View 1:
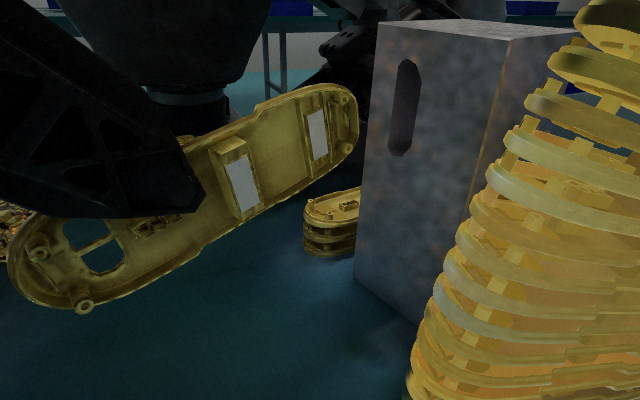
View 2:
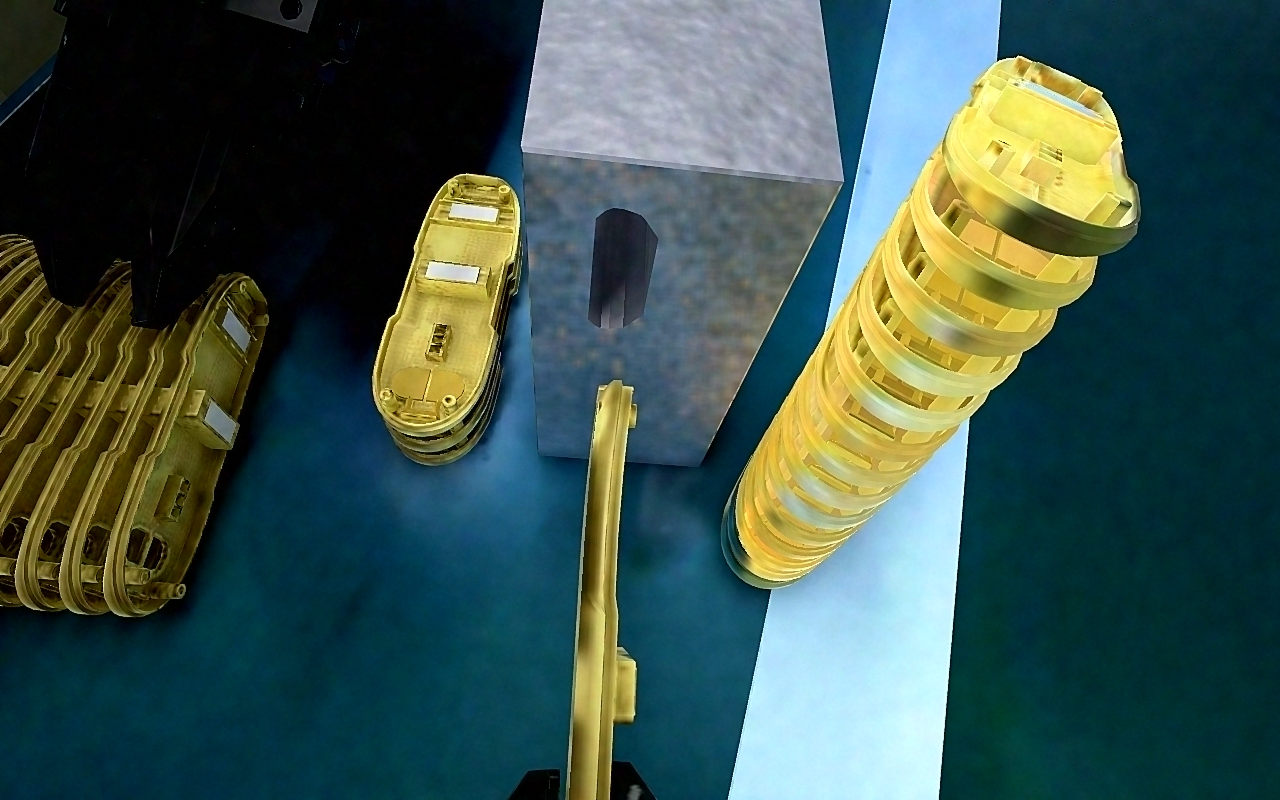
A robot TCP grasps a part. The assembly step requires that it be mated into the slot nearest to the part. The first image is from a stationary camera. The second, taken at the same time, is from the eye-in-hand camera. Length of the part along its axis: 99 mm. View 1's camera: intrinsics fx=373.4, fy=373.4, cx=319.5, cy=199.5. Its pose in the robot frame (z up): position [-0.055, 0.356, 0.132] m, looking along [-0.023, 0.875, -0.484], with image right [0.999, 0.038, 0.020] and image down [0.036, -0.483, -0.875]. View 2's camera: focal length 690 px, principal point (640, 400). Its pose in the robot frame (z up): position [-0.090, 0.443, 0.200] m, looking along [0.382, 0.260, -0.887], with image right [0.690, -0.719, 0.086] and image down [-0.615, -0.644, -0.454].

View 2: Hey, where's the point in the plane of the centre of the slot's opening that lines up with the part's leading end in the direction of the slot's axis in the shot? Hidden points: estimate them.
(621, 266)
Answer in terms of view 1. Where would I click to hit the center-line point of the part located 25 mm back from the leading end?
(296, 146)
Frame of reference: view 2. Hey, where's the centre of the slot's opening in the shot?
(620, 276)
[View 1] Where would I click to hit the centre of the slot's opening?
(404, 111)
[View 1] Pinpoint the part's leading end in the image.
(355, 114)
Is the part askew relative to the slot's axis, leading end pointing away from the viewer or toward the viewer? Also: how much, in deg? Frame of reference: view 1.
4 degrees toward
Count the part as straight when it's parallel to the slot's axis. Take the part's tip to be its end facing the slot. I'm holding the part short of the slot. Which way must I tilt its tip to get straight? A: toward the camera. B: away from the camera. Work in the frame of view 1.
B
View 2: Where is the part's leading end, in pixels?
(614, 387)
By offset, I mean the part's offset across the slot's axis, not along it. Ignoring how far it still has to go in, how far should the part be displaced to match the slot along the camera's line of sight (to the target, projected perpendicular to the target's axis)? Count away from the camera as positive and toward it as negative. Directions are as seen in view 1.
+1.2 mm
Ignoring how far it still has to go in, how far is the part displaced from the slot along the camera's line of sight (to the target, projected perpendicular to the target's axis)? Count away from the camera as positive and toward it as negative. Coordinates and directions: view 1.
-1.2 mm
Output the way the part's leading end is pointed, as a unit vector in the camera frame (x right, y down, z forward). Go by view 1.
[0.75, -0.48, 0.46]
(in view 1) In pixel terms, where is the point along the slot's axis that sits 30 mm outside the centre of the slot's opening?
(345, 126)
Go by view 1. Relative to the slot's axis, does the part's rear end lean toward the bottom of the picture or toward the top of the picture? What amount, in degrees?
11 degrees down
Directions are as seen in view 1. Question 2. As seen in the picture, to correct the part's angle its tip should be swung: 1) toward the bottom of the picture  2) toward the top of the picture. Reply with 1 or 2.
1
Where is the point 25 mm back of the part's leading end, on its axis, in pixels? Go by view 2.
(606, 537)
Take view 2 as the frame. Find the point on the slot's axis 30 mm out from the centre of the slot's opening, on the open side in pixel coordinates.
(612, 418)
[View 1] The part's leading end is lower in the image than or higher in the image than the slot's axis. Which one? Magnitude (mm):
2.9 mm higher
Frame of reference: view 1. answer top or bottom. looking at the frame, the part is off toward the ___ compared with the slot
top
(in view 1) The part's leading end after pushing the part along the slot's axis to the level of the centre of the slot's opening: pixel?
(405, 103)
